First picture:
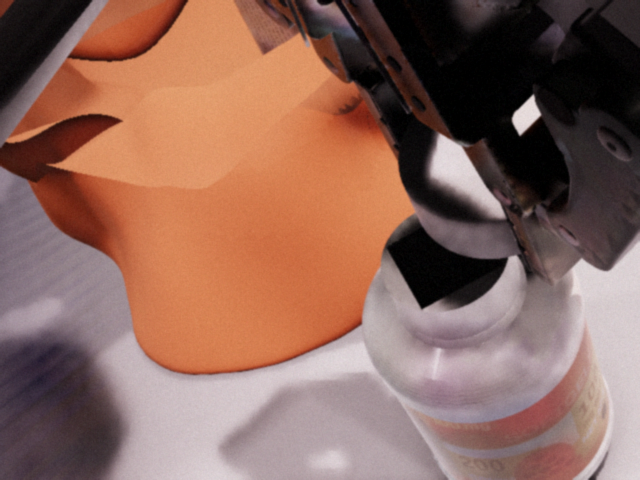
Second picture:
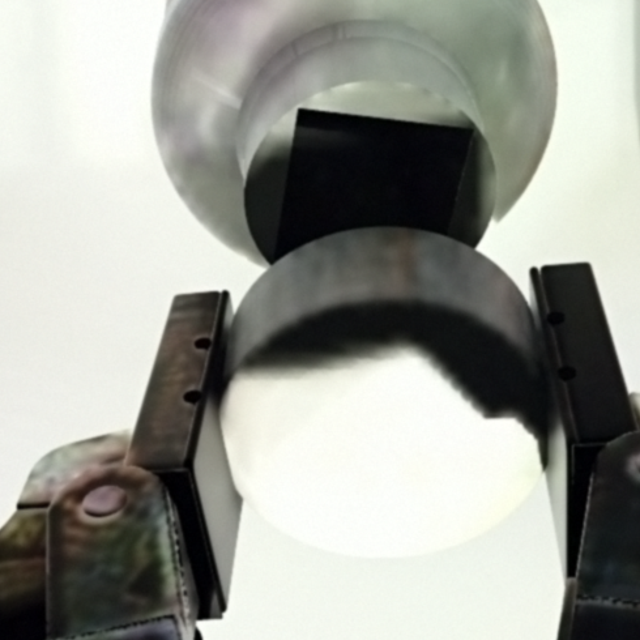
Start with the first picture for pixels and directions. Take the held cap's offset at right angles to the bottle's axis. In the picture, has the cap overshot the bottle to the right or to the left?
It has overshot to the right.
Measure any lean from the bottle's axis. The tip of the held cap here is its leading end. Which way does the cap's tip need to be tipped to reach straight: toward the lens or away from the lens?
Toward the lens, by 4°.
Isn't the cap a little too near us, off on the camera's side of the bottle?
No
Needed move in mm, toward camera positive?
7.0 mm
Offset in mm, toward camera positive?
-7.0 mm
